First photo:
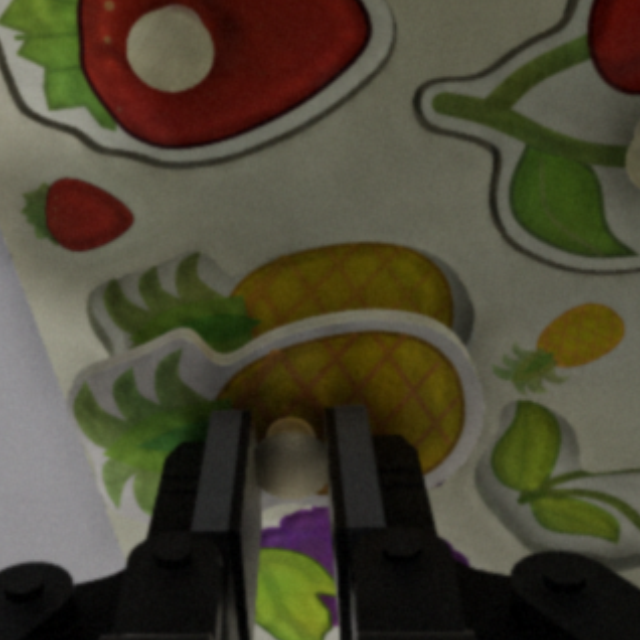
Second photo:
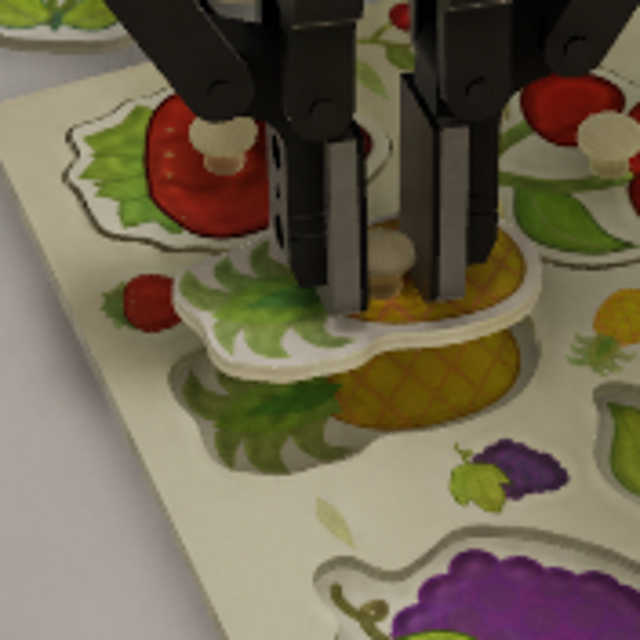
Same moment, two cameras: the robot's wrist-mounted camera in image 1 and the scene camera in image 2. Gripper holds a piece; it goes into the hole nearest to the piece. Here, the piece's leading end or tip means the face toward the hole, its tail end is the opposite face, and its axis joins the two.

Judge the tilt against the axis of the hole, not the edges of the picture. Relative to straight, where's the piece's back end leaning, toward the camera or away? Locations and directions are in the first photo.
It's leaning toward the camera.

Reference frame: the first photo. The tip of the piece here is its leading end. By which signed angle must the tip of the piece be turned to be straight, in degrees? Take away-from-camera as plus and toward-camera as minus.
-8°

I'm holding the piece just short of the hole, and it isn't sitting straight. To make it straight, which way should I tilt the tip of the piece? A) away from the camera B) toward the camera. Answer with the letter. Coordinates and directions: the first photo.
B

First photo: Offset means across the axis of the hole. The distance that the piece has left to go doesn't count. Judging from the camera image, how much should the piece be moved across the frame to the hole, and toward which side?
0.8 mm toward the left

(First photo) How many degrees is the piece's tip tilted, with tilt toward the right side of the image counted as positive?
-4°
